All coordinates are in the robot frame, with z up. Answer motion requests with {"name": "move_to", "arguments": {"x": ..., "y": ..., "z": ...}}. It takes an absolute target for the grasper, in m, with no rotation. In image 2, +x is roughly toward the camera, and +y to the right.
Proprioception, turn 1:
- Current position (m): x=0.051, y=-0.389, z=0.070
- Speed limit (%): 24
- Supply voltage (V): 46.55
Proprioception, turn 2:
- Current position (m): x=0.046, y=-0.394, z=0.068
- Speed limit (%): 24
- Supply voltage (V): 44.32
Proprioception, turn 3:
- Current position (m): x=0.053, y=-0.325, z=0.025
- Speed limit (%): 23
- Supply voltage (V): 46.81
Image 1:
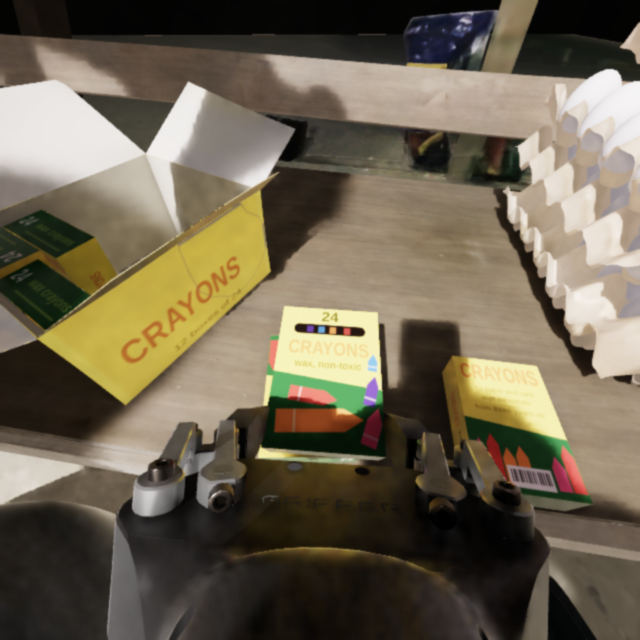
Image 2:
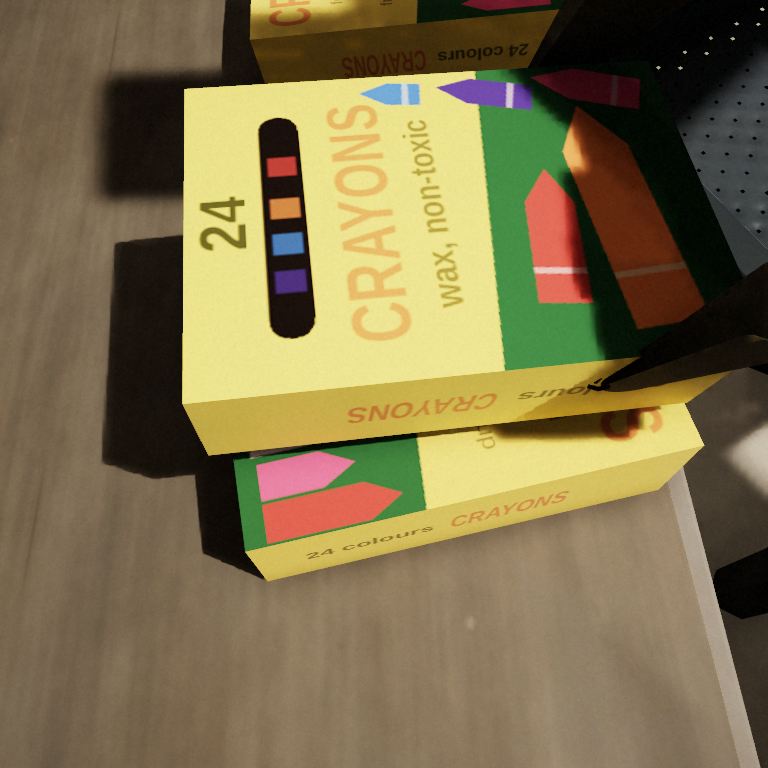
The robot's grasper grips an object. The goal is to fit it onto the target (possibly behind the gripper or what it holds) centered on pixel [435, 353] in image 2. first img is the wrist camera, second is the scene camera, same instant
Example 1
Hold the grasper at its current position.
{"name": "move_to", "arguments": {"x": 0.053, "y": -0.325, "z": 0.025}}
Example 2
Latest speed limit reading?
23%
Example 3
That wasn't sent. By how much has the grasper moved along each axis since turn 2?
x=0.007, y=0.069, z=-0.043
